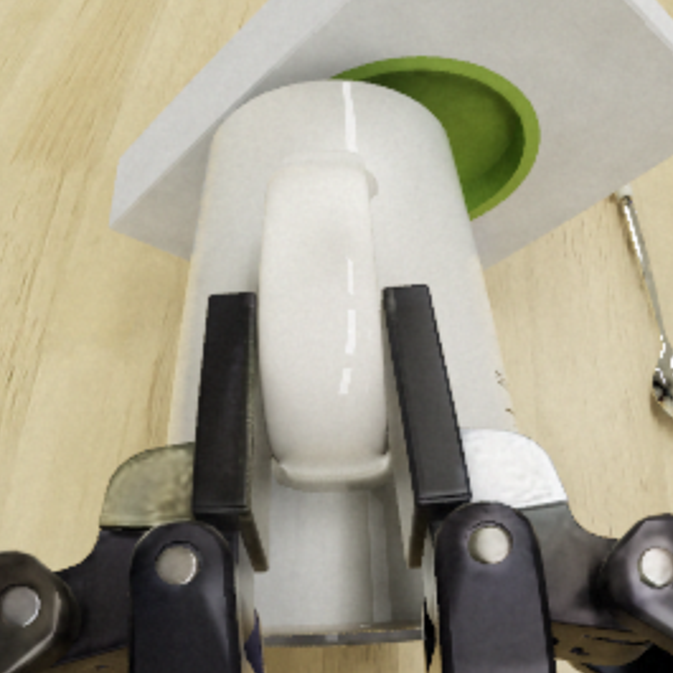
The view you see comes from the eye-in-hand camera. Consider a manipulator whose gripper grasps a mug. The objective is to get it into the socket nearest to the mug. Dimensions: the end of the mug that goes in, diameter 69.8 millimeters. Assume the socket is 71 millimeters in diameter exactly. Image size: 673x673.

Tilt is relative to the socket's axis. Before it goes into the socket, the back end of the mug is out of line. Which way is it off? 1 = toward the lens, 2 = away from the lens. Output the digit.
2
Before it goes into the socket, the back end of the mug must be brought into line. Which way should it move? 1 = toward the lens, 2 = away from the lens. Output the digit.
1
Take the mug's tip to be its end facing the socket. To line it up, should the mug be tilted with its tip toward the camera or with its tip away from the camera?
Tilt it 2° with its tip away from the camera.
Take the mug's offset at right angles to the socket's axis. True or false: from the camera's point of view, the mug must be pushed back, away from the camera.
True
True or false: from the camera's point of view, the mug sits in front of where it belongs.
True
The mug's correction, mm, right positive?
21.8 mm
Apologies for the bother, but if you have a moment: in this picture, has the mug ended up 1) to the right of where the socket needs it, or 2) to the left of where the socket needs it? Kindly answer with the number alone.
2
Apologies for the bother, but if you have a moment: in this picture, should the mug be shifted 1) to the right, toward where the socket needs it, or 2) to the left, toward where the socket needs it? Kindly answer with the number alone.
1
